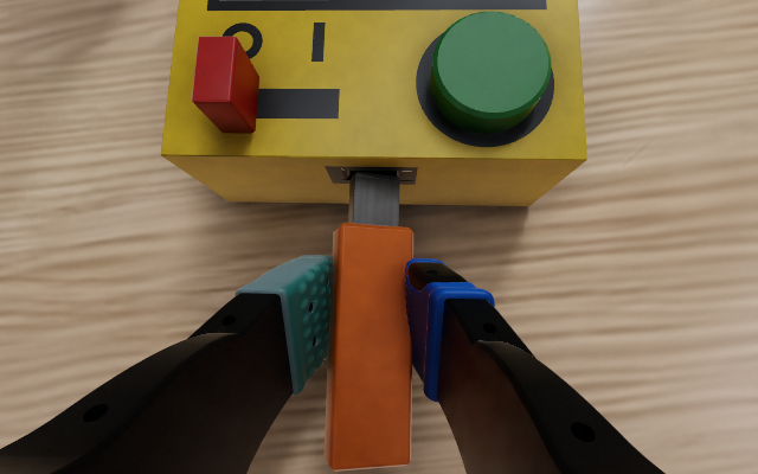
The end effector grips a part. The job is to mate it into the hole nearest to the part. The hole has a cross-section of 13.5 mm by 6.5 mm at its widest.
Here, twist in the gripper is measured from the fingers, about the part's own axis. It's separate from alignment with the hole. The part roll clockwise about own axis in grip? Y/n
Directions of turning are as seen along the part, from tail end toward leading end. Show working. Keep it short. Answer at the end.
Across its leading end, its midline runs from (352, 173) to (396, 178)
Square in the fingers, that would run from (351, 175) to (398, 176)
So it's rolled about 18° clockwise
Final answer: yes
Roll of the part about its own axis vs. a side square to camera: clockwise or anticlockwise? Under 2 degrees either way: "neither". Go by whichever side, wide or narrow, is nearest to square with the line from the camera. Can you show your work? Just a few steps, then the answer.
Across its leading end, its midline runs from (352, 173) to (396, 178)
Square to the camera, that would run from (351, 175) to (398, 176)
So it's rolled about 15° clockwise
Final answer: clockwise
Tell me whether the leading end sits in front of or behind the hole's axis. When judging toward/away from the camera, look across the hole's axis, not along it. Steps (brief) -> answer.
Leading end at (374, 175), hole at (372, 175)
Gap along the axis ≈ 0.8 mm
Pushed straight in, it lands at (374, 173)
Its miss has a component of 2.9 px toward the viewer
Scale that way ≈ 1.16 px/mm
Offset = 2.9 / 1.16 = 2.5 mm
Final answer: in front
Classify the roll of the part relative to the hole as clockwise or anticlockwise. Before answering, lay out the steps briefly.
Across its leading end, its midline runs from (352, 173) to (396, 178)
Matched to the hole, that would run from (351, 175) to (398, 176)
So it's rolled about 18° clockwise
Final answer: clockwise
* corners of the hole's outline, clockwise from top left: (344, 171), (399, 171), (399, 180), (347, 179)
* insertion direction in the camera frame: [0.02, -0.98, 0.17]
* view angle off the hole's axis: 72 degrees
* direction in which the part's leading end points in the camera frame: [0.02, -0.99, 0.16]
